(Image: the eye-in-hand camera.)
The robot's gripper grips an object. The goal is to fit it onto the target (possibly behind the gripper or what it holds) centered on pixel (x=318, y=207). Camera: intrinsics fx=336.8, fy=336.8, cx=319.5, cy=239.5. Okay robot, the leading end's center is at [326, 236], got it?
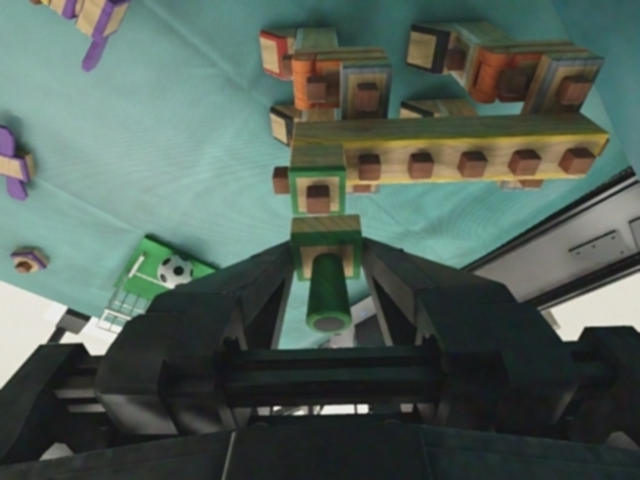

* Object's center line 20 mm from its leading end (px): [327, 269]
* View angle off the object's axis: 48 deg
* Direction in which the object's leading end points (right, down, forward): [0.00, -0.75, 0.66]
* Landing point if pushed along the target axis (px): [326, 206]
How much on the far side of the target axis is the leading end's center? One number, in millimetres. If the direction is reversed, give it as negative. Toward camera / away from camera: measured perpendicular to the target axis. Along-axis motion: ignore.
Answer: -0.3
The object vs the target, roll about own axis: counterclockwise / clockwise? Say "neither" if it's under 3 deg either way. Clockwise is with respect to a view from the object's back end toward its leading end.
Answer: neither
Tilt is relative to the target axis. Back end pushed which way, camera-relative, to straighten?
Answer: Toward the camera.
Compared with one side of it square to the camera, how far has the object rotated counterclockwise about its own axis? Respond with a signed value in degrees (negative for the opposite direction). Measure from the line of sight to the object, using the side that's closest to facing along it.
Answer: 2
